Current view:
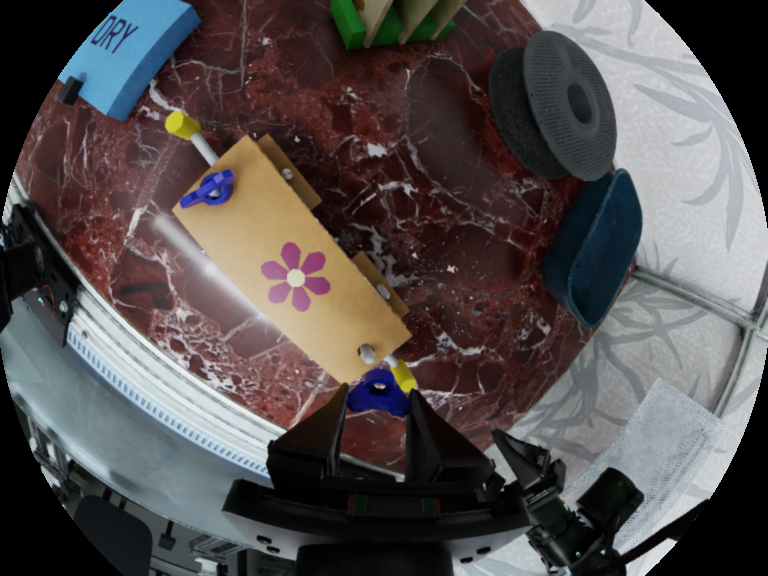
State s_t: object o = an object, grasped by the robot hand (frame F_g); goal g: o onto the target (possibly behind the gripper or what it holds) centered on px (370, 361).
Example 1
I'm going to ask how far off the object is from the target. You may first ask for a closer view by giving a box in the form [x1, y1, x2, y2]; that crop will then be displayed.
[340, 320, 440, 420]
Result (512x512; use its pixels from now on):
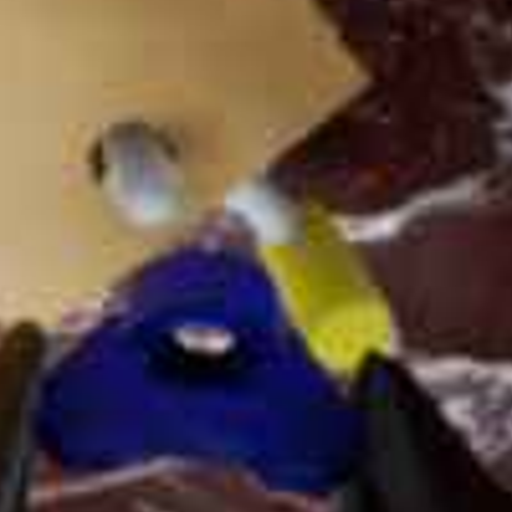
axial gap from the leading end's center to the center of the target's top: 30 mm
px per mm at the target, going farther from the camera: 5.2
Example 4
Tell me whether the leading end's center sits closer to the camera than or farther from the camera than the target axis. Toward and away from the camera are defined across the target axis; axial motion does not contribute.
closer
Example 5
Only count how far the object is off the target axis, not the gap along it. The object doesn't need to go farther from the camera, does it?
Yes, it does.
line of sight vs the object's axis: 37.3°
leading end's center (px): (201, 309)
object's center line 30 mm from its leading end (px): (195, 462)
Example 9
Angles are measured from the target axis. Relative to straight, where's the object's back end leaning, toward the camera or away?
It's leaning toward the camera.
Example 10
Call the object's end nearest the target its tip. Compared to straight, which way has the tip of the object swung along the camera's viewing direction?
Away from the camera
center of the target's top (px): (155, 211)
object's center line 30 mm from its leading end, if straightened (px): (264, 463)
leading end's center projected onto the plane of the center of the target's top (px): (153, 189)
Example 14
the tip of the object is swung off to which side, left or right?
right
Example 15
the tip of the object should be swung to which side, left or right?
left
